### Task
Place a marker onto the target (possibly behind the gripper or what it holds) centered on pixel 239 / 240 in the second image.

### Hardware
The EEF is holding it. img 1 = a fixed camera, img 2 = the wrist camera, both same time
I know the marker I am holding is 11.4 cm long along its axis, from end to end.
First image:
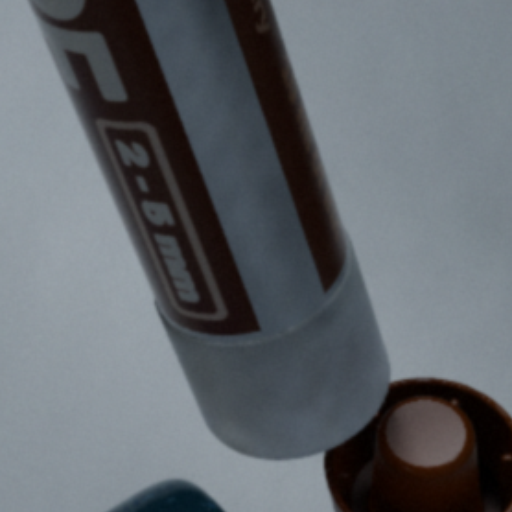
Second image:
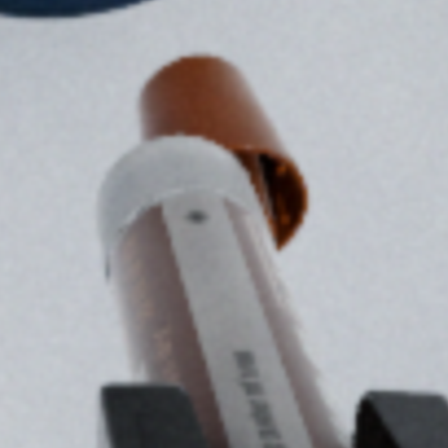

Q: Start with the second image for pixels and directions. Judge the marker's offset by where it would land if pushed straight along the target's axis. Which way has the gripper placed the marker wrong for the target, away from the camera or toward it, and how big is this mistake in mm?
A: Toward the camera, 10.4 mm.

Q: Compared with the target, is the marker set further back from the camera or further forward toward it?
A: Further forward

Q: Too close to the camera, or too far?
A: Too close.

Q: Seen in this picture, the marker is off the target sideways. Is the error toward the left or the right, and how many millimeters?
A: Toward the left, 6.0 mm

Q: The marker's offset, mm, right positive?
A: -6.0 mm

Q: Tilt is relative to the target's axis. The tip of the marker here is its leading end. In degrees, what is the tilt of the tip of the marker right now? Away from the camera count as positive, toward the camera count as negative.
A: +15°

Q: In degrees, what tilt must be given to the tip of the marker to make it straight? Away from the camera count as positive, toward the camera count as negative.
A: -15°

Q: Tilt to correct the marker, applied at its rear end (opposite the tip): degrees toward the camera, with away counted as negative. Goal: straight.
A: -15°
